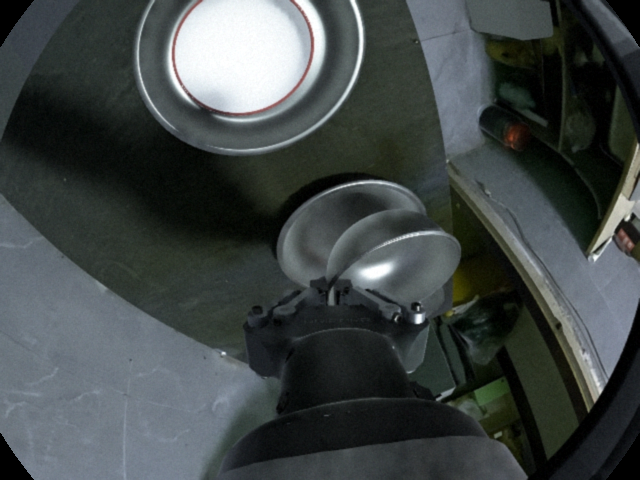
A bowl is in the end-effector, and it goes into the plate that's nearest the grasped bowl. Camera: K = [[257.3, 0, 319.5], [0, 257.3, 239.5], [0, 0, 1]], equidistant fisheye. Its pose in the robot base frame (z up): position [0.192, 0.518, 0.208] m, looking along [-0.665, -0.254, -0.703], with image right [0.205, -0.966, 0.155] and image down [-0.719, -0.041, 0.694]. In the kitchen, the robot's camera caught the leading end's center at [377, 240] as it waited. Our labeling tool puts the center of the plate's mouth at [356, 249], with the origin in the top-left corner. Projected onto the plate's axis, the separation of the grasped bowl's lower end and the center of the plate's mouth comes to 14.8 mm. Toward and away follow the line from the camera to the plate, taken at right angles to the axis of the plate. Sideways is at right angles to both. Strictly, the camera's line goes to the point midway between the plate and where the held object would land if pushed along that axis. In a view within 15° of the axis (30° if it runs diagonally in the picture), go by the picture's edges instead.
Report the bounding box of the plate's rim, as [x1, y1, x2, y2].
[282, 186, 424, 291]

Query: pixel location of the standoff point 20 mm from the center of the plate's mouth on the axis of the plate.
[361, 263]

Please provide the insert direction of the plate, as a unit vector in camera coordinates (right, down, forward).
[-0.16, -0.69, 0.70]

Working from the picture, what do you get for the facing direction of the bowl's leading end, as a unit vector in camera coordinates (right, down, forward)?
[-0.19, -0.72, 0.66]

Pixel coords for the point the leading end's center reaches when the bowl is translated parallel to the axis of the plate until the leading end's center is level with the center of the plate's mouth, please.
[373, 230]

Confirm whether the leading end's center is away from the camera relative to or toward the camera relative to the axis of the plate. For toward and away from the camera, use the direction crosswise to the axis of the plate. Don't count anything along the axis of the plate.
Toward

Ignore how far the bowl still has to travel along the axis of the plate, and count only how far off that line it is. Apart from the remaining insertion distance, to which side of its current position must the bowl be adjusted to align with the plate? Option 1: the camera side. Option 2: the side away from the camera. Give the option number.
2

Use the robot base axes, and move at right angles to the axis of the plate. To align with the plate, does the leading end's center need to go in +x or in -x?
-x

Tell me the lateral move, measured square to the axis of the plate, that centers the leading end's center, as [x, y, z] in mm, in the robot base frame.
[-27.2, 9.4, 0.0]

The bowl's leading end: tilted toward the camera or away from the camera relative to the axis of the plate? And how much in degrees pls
Toward, 3°

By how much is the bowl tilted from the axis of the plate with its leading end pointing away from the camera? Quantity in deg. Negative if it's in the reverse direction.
-3

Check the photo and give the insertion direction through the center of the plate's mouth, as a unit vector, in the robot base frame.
[0.00, 0.00, -1.00]

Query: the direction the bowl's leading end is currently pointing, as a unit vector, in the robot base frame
[0.04, 0.05, -1.00]
